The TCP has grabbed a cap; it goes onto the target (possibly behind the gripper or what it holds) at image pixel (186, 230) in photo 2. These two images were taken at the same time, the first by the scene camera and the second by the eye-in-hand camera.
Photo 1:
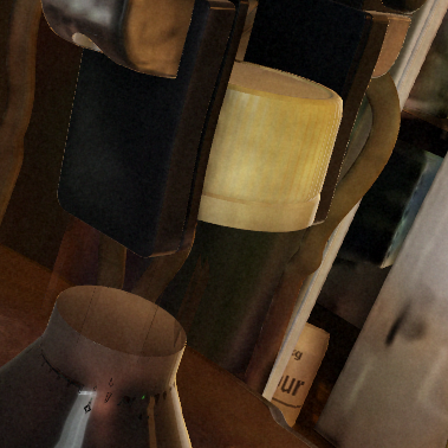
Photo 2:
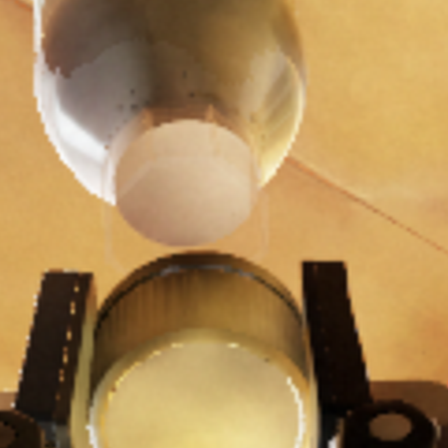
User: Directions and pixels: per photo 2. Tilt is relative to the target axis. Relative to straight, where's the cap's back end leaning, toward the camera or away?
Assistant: It's leaning toward the camera.

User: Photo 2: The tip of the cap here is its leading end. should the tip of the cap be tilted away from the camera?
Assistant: no

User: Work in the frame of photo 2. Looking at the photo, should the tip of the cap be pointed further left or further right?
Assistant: It should be pointed further left.

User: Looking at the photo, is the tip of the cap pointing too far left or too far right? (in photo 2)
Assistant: It's pointing too far right.

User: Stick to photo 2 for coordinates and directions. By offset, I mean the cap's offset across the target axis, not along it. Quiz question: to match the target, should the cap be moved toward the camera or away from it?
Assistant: Toward it

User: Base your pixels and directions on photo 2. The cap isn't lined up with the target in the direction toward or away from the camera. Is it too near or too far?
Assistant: Too far
